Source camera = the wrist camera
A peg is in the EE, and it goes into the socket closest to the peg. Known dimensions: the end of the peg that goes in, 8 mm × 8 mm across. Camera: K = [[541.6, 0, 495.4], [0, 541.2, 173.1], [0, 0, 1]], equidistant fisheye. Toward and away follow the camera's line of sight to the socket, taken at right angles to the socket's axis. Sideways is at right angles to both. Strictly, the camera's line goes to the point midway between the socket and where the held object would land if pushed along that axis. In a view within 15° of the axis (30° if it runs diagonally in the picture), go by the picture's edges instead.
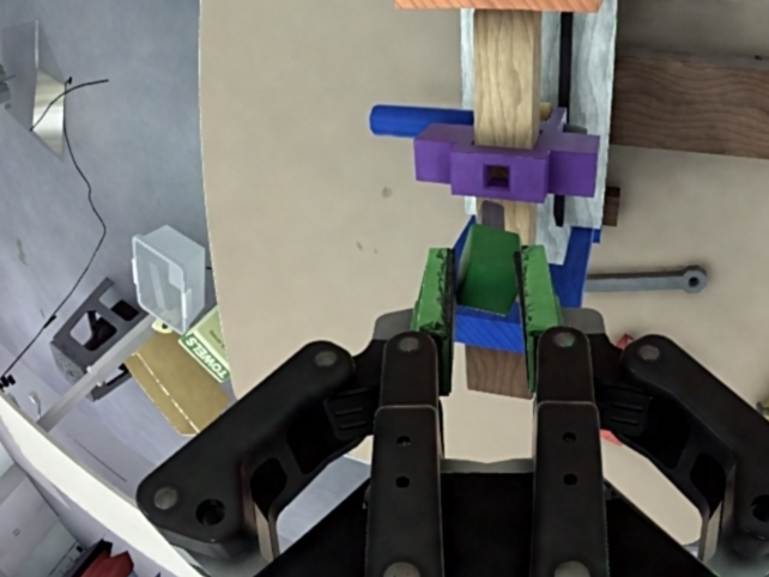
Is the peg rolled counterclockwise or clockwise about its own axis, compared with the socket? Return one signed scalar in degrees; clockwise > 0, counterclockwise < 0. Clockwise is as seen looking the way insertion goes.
17

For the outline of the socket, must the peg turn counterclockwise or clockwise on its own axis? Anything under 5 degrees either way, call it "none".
counterclockwise

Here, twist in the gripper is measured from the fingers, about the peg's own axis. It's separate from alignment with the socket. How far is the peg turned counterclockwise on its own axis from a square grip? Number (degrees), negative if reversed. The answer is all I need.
-16

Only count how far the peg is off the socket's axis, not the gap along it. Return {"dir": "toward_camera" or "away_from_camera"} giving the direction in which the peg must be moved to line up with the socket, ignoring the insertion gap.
{"dir": "toward_camera"}

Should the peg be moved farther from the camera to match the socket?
No

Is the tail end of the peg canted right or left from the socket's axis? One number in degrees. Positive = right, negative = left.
12

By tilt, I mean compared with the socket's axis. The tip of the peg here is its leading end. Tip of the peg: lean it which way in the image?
Right

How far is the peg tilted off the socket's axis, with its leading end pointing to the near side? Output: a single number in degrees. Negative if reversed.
-7

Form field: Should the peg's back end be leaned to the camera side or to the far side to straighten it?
The back end should be leaned 7° to the far side.
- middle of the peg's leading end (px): x=490, y=207
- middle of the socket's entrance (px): x=496, y=177
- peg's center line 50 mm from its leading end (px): x=489, y=288
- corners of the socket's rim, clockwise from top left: x=484, y=164, x=509, y=166, x=508, y=190, x=484, y=187
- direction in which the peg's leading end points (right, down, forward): [-0.01, -0.40, 0.92]

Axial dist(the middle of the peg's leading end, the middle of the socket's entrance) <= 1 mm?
no
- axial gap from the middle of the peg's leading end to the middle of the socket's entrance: 9.4 mm
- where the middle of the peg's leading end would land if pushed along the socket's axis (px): x=496, y=196
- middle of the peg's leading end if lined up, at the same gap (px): x=490, y=188
